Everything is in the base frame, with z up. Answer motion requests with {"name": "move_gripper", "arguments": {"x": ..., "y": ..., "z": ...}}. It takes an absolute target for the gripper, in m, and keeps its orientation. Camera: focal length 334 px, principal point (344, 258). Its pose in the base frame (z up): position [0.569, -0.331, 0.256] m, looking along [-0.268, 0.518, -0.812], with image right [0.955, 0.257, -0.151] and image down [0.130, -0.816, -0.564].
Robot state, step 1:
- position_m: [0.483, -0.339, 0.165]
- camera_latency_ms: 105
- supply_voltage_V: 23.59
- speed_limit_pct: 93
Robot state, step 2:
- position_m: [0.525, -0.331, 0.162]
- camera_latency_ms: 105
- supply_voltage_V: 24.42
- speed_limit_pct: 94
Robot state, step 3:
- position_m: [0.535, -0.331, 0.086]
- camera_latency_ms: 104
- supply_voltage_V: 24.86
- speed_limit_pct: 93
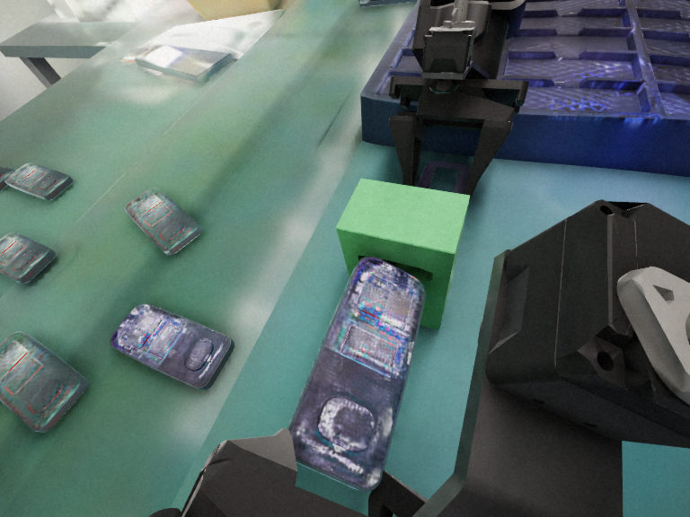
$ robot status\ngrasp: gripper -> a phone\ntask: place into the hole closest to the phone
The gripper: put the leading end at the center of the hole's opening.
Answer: {"name": "move_gripper", "arguments": {"x": 0.535, "y": -0.329, "z": 0.086}}

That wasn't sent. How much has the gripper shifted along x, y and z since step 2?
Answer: [0.010, 0.000, -0.076]
